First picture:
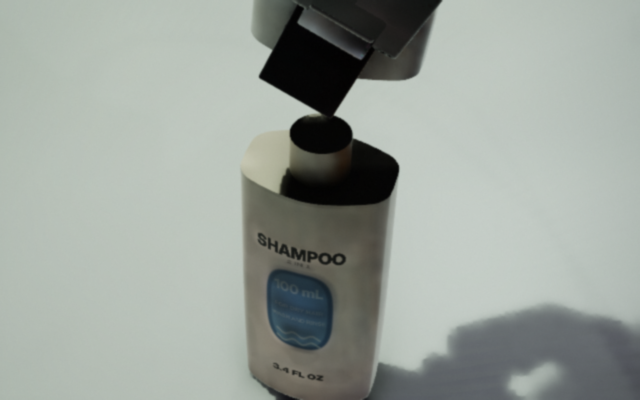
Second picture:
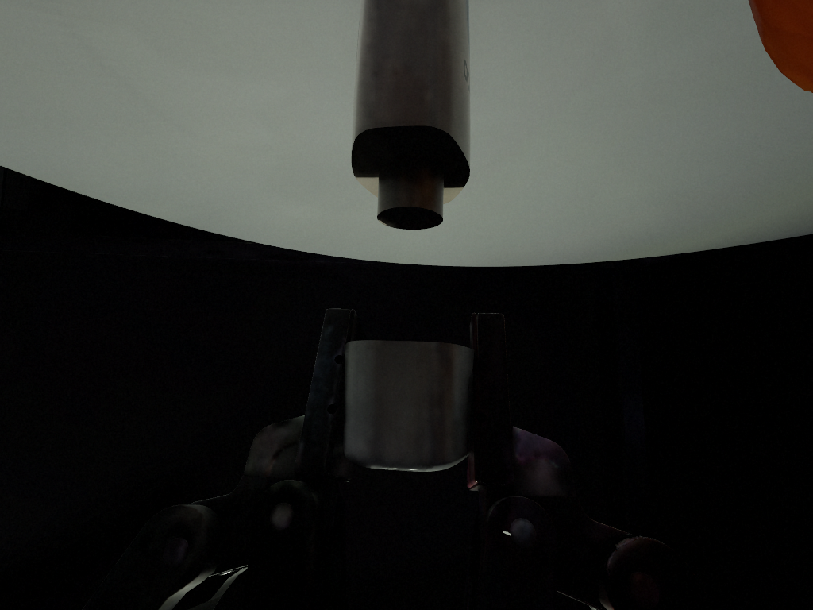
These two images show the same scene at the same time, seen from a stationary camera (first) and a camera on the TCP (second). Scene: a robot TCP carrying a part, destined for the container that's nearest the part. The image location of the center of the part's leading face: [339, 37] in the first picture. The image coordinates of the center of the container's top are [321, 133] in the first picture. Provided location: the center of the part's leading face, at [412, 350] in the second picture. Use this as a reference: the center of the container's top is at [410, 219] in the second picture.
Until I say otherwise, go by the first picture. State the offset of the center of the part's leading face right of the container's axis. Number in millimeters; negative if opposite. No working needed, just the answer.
4.1
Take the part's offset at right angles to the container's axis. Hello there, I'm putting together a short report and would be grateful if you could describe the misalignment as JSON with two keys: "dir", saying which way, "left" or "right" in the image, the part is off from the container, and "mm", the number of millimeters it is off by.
{"dir": "right", "mm": 4.1}
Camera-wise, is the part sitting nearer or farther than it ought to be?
nearer
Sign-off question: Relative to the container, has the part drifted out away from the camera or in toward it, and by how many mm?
In toward the camera, 3.2 mm
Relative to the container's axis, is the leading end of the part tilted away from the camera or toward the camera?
Away
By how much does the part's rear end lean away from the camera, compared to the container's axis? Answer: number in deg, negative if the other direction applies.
-2
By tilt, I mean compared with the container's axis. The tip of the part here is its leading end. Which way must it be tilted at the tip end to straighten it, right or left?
right
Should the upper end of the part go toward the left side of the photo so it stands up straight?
Yes
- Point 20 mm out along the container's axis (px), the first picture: [322, 76]
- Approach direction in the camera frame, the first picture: [-0.02, 0.72, 0.69]
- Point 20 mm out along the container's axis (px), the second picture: [407, 292]
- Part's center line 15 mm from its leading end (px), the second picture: [410, 413]
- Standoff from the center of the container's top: 35.3 mm
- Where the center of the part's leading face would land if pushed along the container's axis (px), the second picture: [415, 213]
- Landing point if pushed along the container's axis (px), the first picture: [335, 140]
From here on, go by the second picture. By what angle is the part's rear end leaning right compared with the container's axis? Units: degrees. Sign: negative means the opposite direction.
0
